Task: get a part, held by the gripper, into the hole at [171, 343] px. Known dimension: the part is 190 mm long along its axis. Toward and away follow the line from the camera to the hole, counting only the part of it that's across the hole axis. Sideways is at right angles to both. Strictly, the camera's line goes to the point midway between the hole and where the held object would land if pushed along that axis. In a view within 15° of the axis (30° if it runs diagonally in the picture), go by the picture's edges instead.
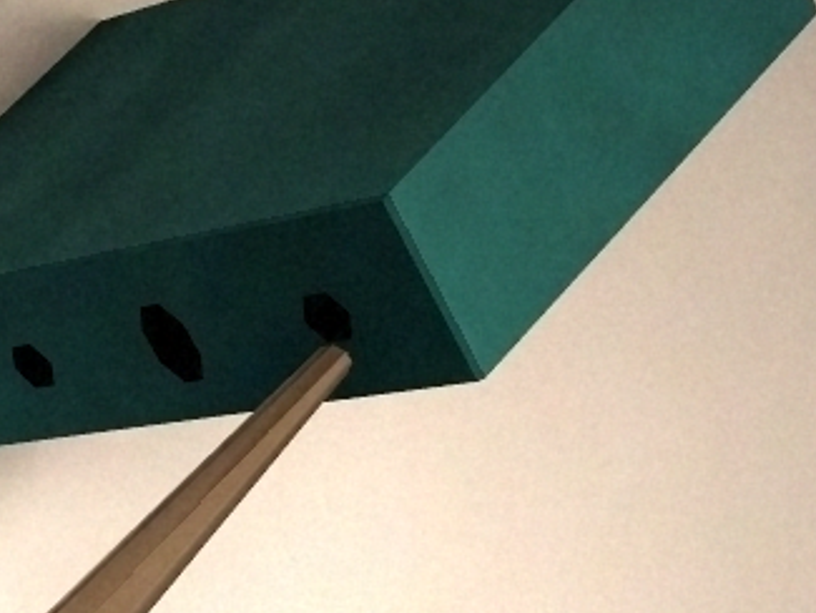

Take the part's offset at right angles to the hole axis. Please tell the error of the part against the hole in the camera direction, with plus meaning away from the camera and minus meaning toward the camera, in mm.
-23.3 mm

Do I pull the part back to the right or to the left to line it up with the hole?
left

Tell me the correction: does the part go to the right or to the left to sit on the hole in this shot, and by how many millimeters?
To the left, 9.1 millimeters

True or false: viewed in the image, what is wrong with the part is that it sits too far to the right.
True
